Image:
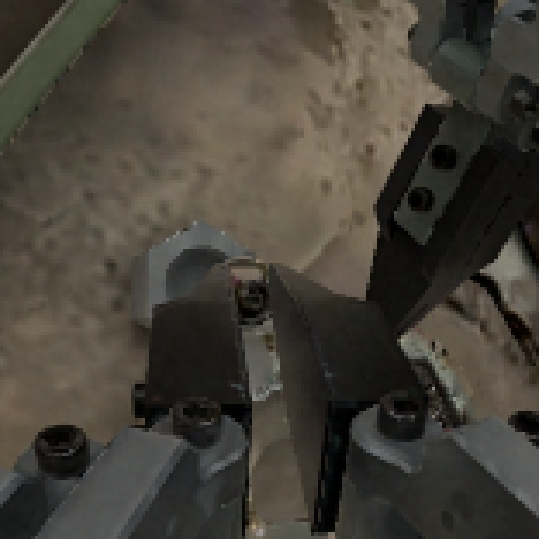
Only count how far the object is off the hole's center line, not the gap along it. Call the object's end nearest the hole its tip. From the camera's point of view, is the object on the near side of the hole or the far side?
The far side.
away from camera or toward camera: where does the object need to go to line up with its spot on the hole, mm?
toward camera, 1.4 mm
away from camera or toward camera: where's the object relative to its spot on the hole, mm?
away from camera, 1.4 mm
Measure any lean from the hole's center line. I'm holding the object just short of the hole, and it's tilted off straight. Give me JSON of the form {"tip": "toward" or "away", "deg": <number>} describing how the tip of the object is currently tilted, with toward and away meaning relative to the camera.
{"tip": "away", "deg": 13}
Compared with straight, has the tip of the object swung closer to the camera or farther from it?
farther
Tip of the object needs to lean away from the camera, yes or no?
No
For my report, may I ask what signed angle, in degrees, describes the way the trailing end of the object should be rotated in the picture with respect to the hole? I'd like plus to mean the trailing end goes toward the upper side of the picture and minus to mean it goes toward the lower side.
+17°
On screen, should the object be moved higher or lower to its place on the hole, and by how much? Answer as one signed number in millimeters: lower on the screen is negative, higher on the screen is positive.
+2.3 mm
